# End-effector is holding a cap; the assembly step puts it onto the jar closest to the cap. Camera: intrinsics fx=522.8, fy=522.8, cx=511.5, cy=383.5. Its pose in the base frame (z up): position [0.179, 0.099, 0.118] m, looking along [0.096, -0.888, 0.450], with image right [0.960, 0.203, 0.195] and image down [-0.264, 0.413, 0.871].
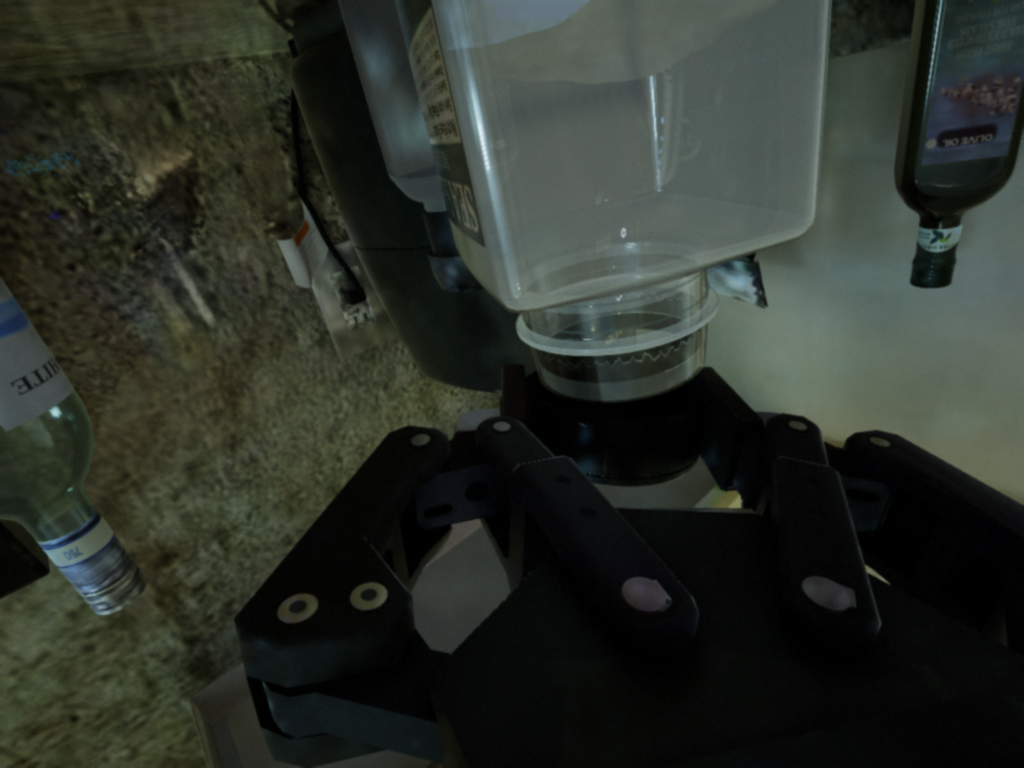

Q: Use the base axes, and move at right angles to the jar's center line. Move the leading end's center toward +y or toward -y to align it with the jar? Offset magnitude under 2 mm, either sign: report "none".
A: none
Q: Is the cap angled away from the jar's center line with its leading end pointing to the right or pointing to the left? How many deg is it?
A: 11.4° right
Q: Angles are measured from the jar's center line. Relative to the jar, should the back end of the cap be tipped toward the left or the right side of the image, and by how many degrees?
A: Toward the right side, 11.4 degrees
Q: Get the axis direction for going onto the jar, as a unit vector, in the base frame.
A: [0.00, 0.00, -1.00]
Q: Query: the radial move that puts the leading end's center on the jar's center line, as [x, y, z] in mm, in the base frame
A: [2.9, 0.1, 0.0]
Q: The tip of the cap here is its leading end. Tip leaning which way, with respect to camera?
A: Away from the camera.
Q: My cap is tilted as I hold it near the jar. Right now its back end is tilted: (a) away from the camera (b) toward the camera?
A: b
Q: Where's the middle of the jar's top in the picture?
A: (618, 360)
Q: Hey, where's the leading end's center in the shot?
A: (612, 386)
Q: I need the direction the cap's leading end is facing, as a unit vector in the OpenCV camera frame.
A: [0.02, -0.95, -0.32]
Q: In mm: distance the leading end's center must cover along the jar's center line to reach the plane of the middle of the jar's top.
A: 8.1 mm
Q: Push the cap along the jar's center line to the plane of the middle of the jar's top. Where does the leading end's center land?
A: (609, 363)
